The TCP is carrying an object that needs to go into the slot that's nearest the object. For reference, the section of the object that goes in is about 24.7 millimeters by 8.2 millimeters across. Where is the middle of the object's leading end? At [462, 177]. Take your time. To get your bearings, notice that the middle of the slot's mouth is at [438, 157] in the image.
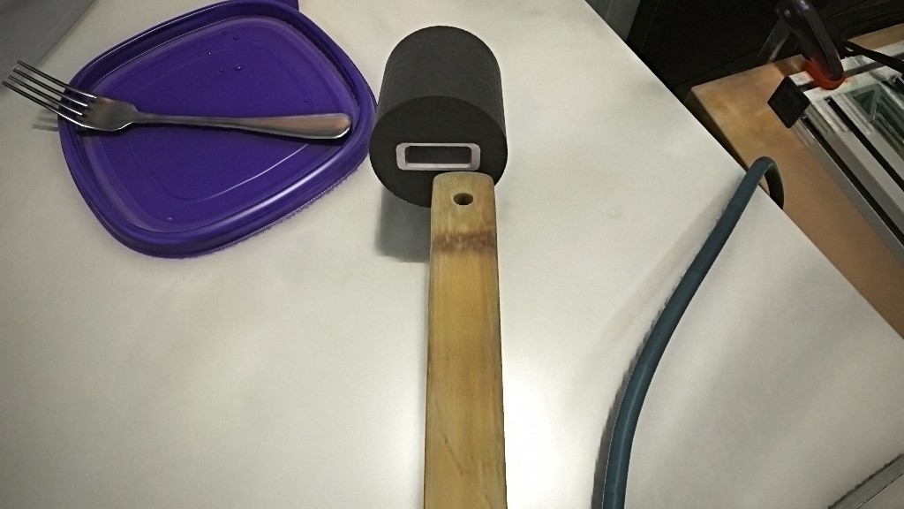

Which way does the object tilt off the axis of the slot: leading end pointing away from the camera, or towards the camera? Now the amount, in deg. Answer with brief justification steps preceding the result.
If it were straight, the object would be seen about 38° from end-on
It's seen about 37° from end-on
Its tail end leans 38 - 37 = 1° towards the camera, so its leading end points away from the camera
So: 1° away

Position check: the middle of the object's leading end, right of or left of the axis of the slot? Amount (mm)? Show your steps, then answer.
Leading end at [462, 177], slot at [438, 157]
Gap along the axis ≈ 3.3 mm
Pushed straight in, it lands at [462, 172]
Its miss has a component of 25.1 px right
Scale that way ≈ 2.42 px/mm
Offset = 25.1 / 2.42 = 10.4 mm
So: 10.4 mm right

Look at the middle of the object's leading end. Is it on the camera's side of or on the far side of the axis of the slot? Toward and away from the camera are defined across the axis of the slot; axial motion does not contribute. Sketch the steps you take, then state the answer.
Leading end at [462, 177], slot at [438, 157]
Gap along the axis ≈ 3.3 mm
Pushed straight in, it lands at [462, 172]
Its miss has a component of 14.7 px away from the camera
Scale that way ≈ 1.98 px/mm
Offset = 14.7 / 1.98 = 7.4 mm
So: far side

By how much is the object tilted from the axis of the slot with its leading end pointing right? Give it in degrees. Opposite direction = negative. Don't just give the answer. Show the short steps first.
Leading end at [462, 177]
50 mm back along its center line: [463, 263]
If it were straight, that would be at [462, 265]
The difference has a component of 0.7 px right
At about 2.85 px/mm, that's 0.7 / 2.85 = 0.2 mm
Its tail end leans asin(0.2 / 50) = 0° that way
So: 0
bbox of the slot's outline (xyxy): [404, 145, 472, 168]
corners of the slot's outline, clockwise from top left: [404, 145], [472, 146], [471, 168], [405, 167]
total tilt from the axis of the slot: 1°
